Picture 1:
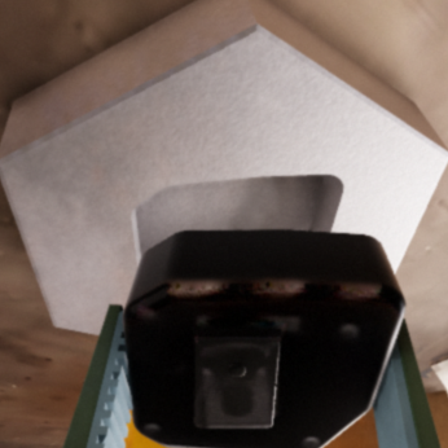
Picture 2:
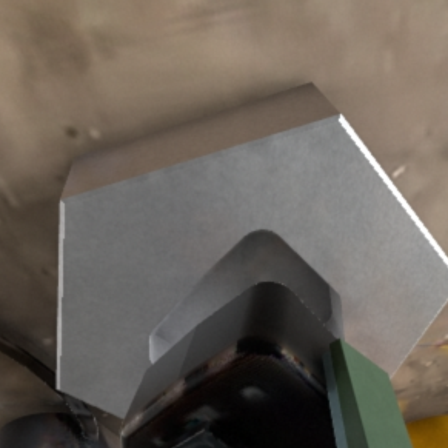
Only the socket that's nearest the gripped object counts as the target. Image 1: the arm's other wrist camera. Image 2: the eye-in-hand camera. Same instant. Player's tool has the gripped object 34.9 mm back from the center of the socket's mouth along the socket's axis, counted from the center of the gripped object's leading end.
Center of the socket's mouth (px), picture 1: (235, 248)
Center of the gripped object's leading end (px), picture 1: (255, 314)
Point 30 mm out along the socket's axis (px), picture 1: (247, 312)
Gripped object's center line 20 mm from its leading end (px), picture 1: (255, 359)
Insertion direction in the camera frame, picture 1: [-0.17, -0.73, 0.67]
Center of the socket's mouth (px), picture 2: (252, 337)
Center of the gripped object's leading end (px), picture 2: (259, 394)
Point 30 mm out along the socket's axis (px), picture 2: (264, 393)
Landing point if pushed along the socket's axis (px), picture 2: (245, 328)
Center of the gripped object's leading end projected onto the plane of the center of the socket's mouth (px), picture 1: (240, 238)

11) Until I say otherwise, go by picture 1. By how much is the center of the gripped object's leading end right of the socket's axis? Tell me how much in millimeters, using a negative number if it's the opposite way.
2.6

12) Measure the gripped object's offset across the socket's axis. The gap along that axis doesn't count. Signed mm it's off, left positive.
-2.6 mm

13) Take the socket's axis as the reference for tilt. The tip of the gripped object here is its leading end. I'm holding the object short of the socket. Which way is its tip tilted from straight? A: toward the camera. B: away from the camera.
B

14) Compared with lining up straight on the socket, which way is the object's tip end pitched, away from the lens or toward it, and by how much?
Away from the lens, 15°

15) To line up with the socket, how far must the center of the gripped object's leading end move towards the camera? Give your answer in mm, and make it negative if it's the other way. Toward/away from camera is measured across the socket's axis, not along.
-5.4

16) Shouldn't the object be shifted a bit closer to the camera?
No

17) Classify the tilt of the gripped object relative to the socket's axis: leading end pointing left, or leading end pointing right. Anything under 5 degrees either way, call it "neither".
Right

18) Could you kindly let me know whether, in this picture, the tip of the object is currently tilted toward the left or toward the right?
The tip is tilted toward the right.

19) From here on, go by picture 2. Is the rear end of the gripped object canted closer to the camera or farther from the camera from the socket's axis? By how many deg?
5 degrees closer

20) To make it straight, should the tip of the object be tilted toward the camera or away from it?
The tip should be tilted 5° toward the camera.
